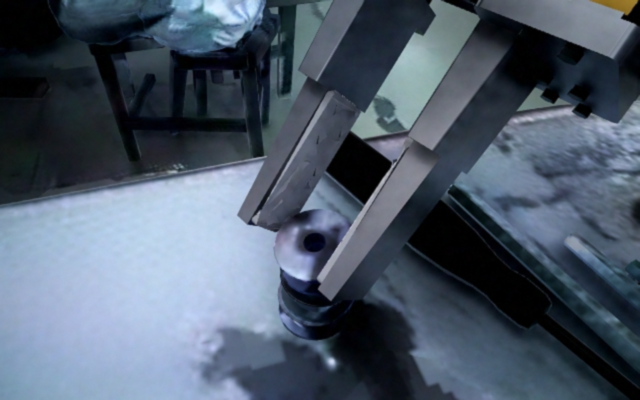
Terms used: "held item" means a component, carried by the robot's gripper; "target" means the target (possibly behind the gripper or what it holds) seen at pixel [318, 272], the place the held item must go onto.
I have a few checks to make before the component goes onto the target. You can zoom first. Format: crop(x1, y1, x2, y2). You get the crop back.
crop(240, 200, 370, 330)
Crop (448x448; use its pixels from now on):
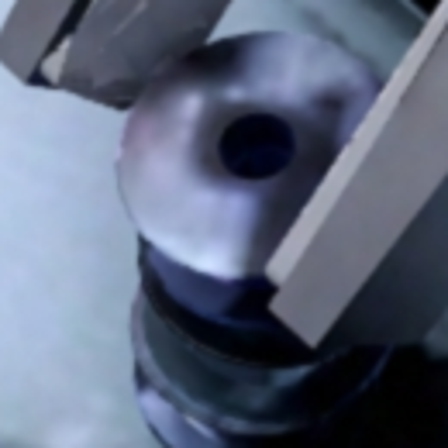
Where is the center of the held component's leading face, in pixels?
(272, 205)
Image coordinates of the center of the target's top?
(272, 249)
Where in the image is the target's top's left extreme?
(137, 244)
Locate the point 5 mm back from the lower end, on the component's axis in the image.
(263, 173)
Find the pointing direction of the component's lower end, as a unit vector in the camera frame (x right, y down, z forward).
[0.12, 0.60, 0.79]
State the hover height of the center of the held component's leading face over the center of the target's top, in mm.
5.4 mm
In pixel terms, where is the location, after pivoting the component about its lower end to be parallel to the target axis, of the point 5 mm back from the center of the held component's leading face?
(273, 166)
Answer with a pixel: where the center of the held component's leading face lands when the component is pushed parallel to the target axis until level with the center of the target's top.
(270, 245)
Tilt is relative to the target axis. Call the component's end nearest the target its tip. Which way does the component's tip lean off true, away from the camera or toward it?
Away
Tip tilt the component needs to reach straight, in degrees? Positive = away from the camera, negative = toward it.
-7.2°
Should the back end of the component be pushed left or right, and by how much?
Right, 8.2°
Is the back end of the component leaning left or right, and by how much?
Left, 8.2°
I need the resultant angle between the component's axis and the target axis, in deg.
10.9°
